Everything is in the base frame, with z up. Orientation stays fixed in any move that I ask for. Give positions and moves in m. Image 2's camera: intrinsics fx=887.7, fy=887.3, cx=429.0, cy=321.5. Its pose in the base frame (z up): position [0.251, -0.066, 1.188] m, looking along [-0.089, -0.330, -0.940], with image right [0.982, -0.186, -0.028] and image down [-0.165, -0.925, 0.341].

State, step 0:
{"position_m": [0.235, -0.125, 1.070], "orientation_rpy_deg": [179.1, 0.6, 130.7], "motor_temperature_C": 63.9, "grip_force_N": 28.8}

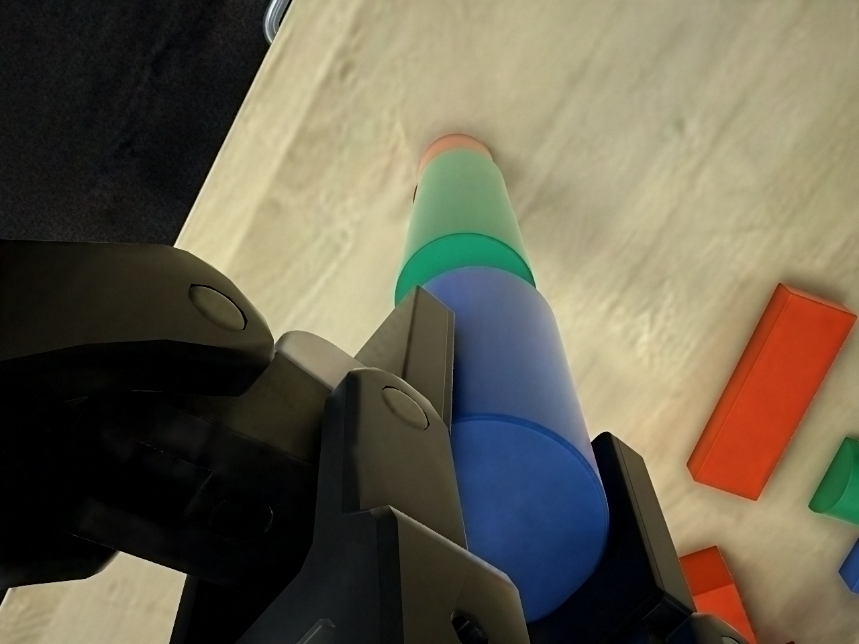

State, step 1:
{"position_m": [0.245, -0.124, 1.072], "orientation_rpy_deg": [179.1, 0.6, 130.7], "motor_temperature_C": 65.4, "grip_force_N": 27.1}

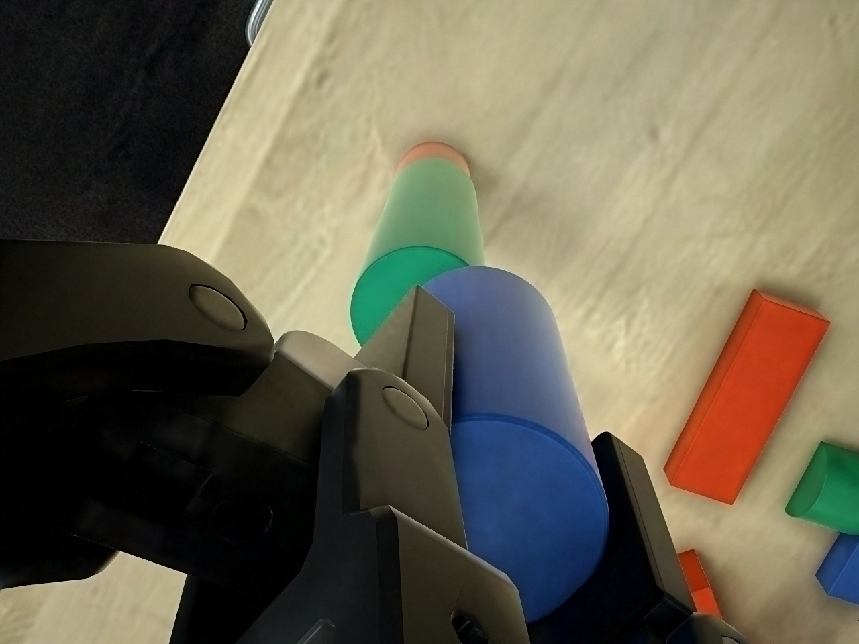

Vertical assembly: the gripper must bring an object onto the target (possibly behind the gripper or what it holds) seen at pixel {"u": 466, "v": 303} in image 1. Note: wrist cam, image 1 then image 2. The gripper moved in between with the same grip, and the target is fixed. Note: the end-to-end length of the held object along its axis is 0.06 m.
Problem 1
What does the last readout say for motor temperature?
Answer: 65.4 C
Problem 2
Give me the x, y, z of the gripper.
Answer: [0.245, -0.124, 1.072]
